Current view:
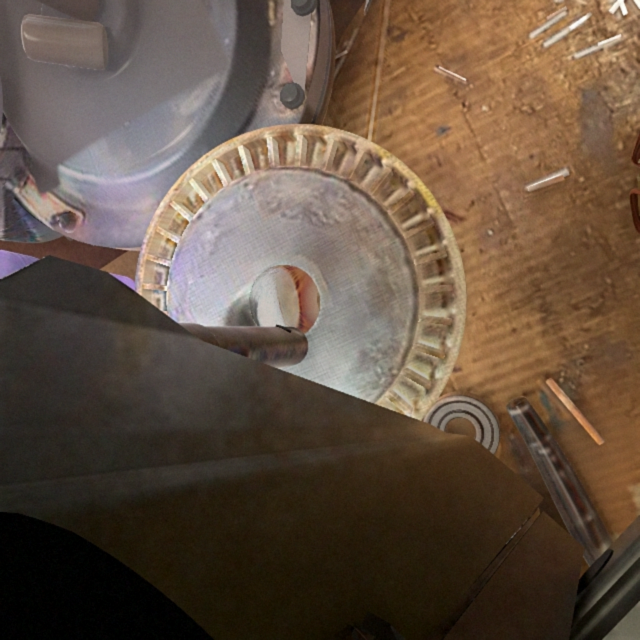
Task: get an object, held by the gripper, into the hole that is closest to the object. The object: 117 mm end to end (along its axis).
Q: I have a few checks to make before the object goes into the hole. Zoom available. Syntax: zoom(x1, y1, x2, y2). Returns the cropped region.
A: zoom(190, 250, 430, 490)
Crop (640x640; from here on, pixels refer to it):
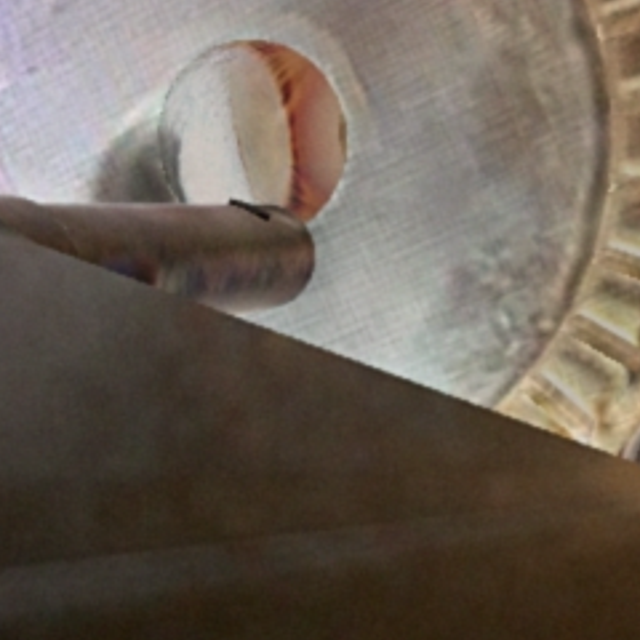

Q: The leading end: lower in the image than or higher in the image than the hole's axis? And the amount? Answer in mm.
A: 15.7 mm lower

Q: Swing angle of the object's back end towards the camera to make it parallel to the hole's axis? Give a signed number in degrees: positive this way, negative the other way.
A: -1

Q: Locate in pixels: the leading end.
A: (267, 256)

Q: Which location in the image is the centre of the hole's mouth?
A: (250, 140)

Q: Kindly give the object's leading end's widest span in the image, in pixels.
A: 105

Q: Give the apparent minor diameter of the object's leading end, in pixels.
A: 98

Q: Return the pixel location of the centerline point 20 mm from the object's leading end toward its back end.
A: (211, 261)

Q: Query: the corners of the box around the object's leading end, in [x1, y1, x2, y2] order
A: [218, 204, 316, 308]

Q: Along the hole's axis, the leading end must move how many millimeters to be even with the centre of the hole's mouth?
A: 2.9 mm

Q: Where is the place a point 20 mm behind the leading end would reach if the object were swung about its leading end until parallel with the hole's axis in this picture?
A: (211, 273)

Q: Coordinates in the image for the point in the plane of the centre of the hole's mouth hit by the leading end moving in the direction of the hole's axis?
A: (274, 253)
